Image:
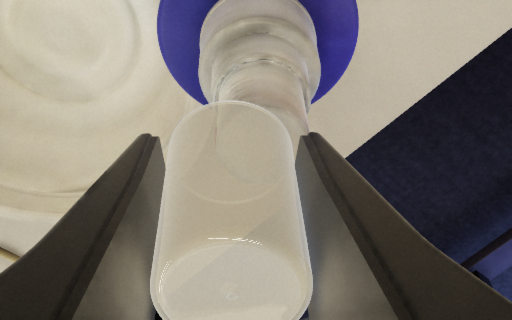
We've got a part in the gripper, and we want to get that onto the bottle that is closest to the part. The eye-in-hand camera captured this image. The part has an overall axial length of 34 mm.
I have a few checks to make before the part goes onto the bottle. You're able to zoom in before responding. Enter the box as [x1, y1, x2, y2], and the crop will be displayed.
[110, 10, 420, 320]
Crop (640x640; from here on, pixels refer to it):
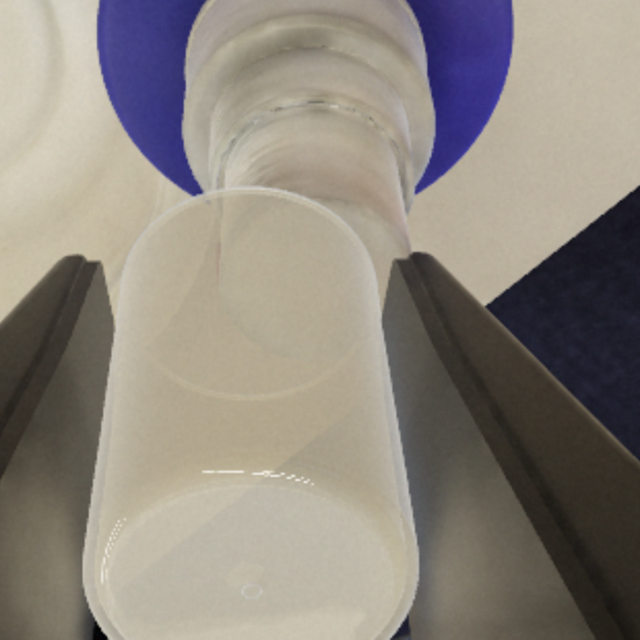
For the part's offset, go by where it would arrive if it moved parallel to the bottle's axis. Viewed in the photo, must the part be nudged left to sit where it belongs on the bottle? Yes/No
No
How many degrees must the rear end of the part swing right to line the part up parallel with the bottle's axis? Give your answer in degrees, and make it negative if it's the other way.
-1
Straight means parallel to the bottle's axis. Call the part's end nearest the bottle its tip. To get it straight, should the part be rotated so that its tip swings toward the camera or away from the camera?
Toward the camera
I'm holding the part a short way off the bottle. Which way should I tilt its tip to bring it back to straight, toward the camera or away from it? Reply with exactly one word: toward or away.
toward
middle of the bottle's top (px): [317, 288]
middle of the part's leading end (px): [249, 299]
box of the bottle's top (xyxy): [218, 203, 414, 365]
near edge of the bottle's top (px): [316, 202]
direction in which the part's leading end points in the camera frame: [-0.04, -0.56, 0.83]
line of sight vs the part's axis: 34°
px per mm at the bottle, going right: 11.4
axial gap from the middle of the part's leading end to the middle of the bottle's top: 2 mm
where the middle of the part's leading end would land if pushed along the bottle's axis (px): [249, 288]
